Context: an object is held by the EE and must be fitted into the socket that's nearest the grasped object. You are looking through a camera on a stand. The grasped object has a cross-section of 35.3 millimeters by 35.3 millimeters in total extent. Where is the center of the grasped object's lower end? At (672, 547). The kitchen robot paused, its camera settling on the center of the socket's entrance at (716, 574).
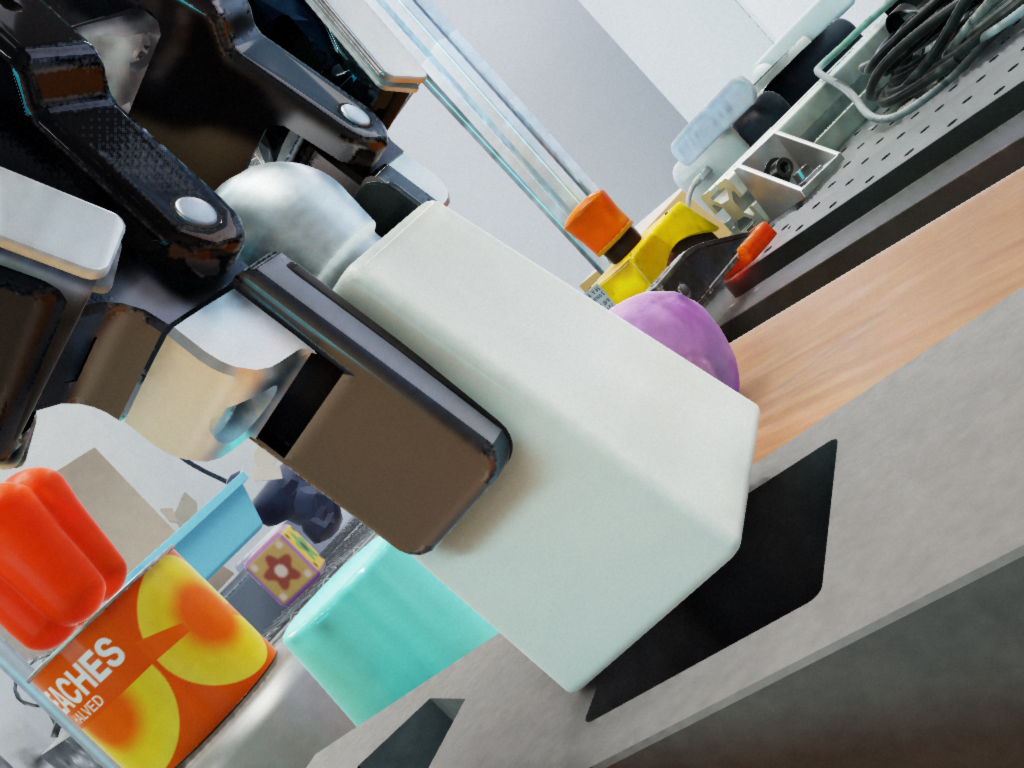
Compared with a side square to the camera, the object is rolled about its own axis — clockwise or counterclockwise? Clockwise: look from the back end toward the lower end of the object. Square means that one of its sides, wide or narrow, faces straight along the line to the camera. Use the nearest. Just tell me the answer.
clockwise

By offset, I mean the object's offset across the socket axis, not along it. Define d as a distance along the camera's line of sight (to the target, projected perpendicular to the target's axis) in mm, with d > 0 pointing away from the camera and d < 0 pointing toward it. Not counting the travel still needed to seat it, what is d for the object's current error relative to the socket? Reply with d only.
7.5

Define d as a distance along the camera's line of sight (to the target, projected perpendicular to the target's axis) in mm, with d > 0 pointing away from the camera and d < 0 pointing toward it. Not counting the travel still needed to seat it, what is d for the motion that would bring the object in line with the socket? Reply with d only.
-7.5

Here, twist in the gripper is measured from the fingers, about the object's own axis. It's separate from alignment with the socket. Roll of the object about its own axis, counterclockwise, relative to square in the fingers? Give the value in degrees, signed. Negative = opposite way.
1

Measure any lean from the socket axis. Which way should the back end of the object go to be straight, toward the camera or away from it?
Toward the camera, by 2°.

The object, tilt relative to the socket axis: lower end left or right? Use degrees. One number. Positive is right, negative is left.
10

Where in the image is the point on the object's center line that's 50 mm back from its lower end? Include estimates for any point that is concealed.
(383, 332)

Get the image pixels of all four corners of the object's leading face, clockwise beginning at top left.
(621, 545), (765, 406), (744, 552), (571, 701)

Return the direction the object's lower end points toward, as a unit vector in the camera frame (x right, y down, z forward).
[0.80, 0.60, 0.06]

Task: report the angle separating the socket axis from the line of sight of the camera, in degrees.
69 degrees

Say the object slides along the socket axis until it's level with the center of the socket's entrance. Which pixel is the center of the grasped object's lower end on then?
(692, 569)

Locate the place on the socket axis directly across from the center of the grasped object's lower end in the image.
(694, 551)
